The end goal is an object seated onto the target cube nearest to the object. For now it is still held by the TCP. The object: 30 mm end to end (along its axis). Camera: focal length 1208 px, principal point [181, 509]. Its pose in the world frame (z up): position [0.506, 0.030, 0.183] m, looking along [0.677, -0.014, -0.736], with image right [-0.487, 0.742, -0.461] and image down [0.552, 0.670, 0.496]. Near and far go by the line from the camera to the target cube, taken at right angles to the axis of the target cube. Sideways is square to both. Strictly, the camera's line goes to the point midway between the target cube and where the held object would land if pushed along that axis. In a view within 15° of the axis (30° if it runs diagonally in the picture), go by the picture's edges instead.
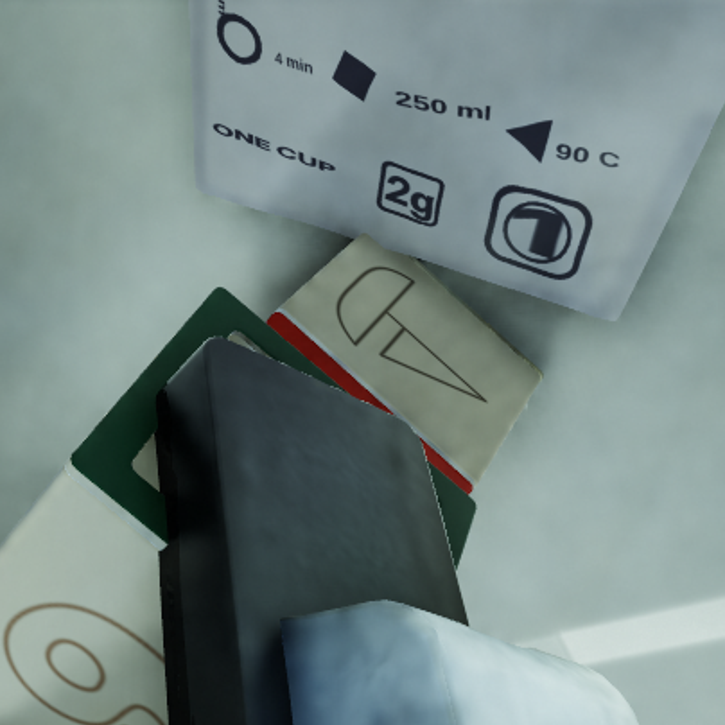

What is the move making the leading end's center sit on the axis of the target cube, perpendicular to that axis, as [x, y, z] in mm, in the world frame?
[14.4, 3.4, 0.0]
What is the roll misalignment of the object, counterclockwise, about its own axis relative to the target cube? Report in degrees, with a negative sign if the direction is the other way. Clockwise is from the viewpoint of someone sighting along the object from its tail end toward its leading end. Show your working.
Across its leading end, its midline runs from [131, 392] to [372, 592]
Matched to the target cube, that would run from [129, 394] to [374, 590]
So it's rolled about 1° clockwise
Final answer: -1
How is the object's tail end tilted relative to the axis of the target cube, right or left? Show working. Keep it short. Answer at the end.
Leading end at [253, 493]
30 mm back along its center line: [126, 702]
If it were straight, that would be at [87, 685]
The difference has a component of 40.3 px right
At about 13.29 px/mm, that's 40.3 / 13.29 = 3.0 mm
Its tail end leans asin(3.0 / 30) = 6° that way, so its leading end points left
Final answer: right
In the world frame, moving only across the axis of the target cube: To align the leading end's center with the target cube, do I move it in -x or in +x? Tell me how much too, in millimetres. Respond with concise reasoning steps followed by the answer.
Move right ≈ 2.6 mm, along [-0.05, 1.00, 0.00]
Move away from the camera ≈ 14.6 mm, along [1.00, 0.05, 0.00]
x: 2.6 × -0.05 + 14.6 × 1.0 = 14.5 mm
Final answer: +x, 14.5 mm
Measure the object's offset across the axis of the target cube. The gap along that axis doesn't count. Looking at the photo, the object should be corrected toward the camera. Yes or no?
No
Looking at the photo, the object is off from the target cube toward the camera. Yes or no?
Yes
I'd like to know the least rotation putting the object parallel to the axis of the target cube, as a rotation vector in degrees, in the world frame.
[6, 3, 0]
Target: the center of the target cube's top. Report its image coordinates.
[301, 474]
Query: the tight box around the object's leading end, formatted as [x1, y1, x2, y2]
[57, 282, 480, 667]
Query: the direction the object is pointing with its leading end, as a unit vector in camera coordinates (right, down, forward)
[0.36, -0.53, 0.77]
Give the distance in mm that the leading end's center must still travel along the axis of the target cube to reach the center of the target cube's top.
25.9 mm
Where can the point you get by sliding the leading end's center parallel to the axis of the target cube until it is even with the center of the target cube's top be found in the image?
[351, 378]
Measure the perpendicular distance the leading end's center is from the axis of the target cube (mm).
14.8 mm
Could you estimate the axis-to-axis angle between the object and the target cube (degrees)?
6 degrees
